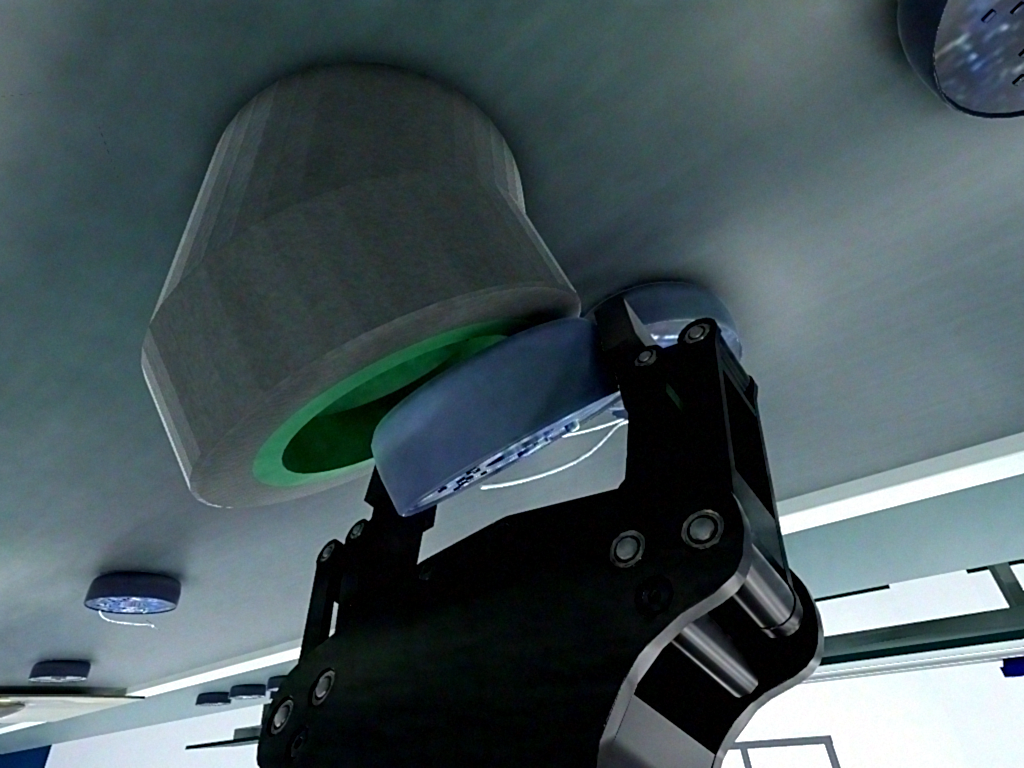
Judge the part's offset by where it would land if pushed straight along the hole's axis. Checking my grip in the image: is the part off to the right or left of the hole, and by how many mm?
Right, 19.7 mm
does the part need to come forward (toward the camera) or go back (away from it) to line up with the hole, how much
back, 7.6 mm
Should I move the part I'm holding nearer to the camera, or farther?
I should move it farther.
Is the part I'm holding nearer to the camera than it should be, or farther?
It's nearer than it should be.
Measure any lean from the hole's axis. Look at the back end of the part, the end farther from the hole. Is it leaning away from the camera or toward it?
Away
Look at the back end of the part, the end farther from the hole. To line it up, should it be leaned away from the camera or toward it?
Toward it
